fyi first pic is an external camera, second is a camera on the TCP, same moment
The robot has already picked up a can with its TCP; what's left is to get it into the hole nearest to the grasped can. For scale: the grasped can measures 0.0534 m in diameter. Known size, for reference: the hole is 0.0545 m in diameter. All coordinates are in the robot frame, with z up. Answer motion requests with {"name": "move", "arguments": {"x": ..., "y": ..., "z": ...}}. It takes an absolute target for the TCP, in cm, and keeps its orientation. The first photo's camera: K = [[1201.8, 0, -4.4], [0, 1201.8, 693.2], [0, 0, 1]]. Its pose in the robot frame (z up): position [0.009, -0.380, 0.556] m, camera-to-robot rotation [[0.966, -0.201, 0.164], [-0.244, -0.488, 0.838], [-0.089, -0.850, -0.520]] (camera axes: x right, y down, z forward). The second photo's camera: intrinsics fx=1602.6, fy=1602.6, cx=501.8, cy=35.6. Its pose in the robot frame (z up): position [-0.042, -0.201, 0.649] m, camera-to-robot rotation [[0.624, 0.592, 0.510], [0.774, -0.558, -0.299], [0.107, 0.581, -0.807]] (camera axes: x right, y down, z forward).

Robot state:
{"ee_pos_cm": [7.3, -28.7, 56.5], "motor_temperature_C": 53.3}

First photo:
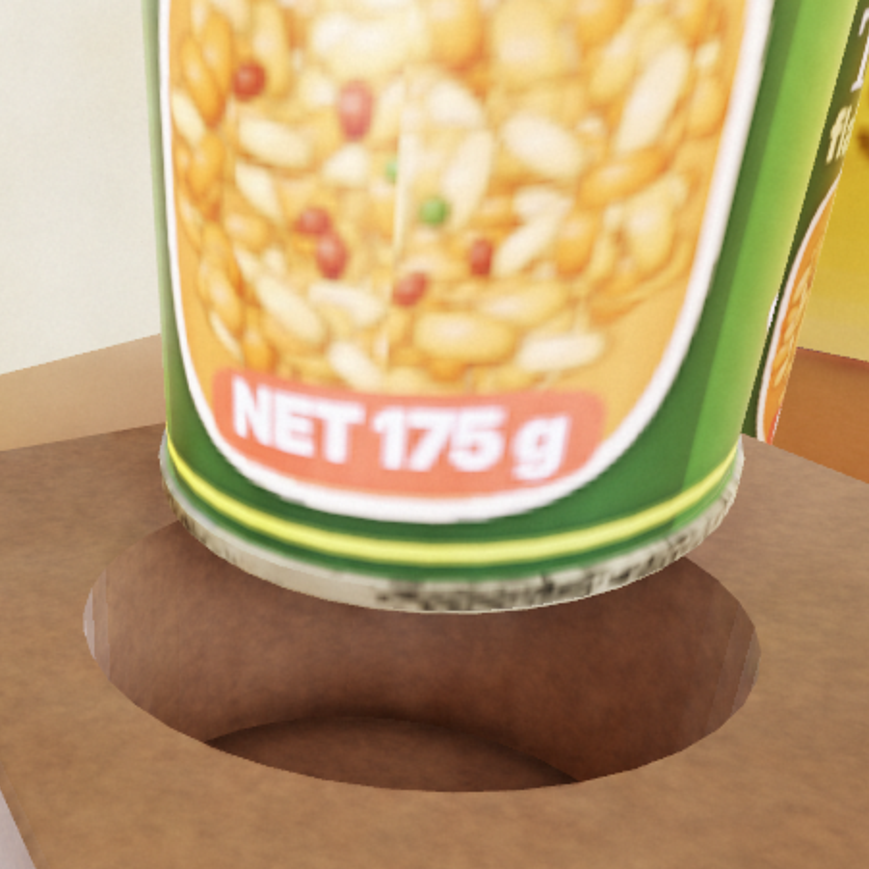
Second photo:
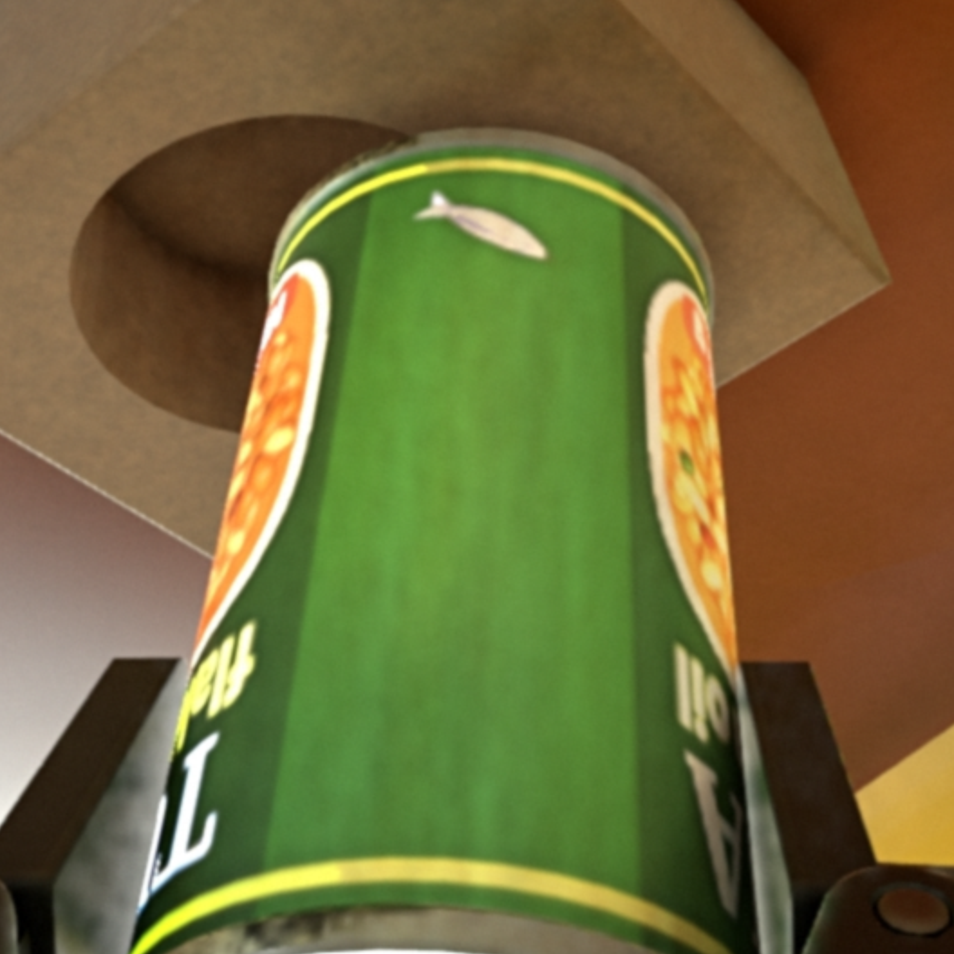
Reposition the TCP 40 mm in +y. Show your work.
Now at [7.3, -28.7, 56.5]
Move by [0.0, 4.0, 0.0]
x: 7.3 + 0.0 = 7.3
y: -28.7 + 4.0 = -24.7
z: 56.5 + 0.0 = 56.5
So: {"name": "move", "arguments": {"x": 7.3, "y": -24.7, "z": 56.5}}
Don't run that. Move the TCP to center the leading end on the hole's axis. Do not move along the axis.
{"name": "move", "arguments": {"x": 5.9, "y": -30.6, "z": 56.5}}
